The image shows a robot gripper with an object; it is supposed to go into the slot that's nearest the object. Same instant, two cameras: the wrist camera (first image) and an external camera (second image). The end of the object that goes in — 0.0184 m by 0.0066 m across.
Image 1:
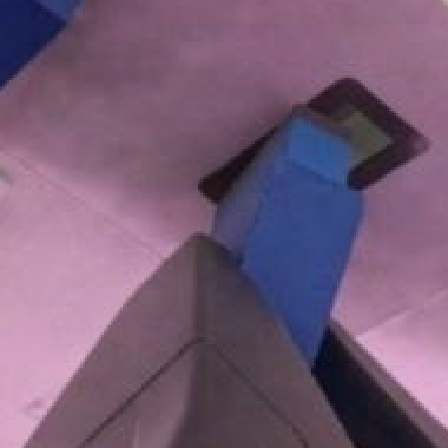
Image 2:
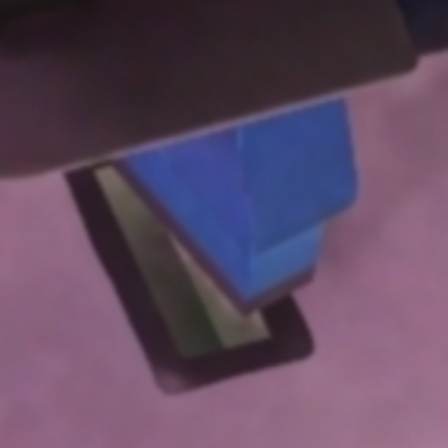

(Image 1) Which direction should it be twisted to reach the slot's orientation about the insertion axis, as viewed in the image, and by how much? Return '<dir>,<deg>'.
clockwise,15
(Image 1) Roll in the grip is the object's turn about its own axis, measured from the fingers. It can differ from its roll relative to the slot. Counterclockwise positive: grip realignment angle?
-13°
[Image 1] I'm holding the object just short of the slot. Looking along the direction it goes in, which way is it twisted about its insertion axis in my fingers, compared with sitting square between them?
Counterclockwise
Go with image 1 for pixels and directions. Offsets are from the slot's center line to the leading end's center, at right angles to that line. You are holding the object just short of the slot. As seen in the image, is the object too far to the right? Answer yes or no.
No
